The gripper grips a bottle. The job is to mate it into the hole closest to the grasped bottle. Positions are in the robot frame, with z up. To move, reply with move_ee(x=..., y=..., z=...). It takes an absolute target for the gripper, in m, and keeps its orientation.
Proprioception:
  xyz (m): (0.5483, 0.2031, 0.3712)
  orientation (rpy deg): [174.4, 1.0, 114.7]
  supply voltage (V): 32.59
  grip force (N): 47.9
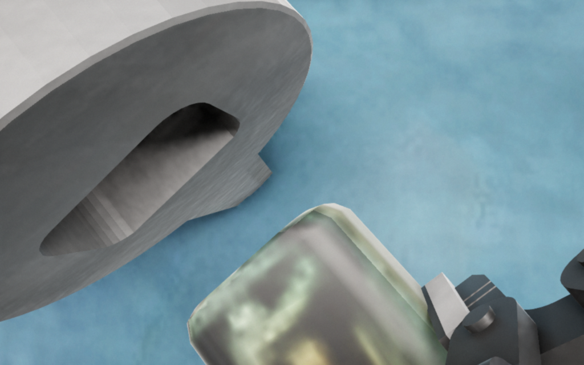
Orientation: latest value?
[174.4, 1.0, 114.7]

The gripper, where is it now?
(0.5483, 0.2031, 0.3712)
